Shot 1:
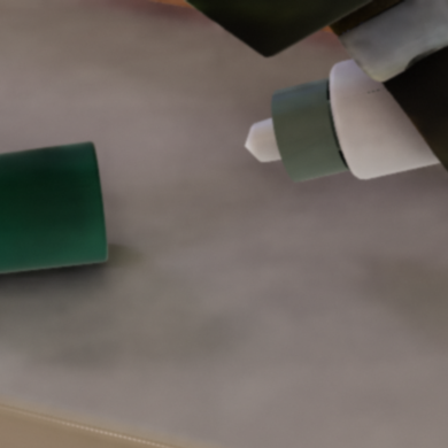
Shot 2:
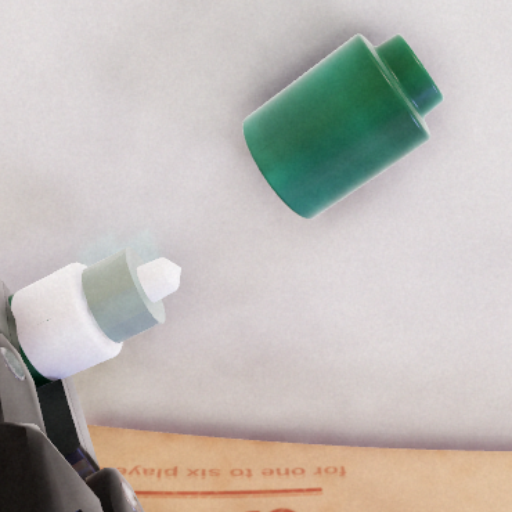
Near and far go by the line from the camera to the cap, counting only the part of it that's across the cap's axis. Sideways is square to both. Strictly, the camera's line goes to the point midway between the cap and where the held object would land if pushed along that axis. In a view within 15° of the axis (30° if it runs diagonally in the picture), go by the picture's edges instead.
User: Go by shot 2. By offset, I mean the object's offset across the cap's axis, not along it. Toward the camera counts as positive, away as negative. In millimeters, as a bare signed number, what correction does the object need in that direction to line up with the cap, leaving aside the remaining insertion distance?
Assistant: -4

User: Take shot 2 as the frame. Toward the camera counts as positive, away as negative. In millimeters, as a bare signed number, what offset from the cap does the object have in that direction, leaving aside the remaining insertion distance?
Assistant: 4

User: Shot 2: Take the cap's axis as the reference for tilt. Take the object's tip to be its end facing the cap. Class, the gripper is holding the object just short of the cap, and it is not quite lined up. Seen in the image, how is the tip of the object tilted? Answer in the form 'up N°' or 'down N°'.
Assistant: down 7°

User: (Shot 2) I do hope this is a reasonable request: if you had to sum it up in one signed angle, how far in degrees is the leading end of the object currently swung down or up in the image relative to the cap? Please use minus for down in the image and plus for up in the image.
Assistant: -7°

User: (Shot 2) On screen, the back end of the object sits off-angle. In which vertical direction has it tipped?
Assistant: Up

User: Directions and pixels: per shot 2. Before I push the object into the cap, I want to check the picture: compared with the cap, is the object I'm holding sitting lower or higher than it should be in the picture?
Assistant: lower

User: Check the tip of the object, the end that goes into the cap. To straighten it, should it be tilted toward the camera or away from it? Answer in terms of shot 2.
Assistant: Toward the camera

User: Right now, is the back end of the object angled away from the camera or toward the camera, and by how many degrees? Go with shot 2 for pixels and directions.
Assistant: Toward the camera, 20 degrees
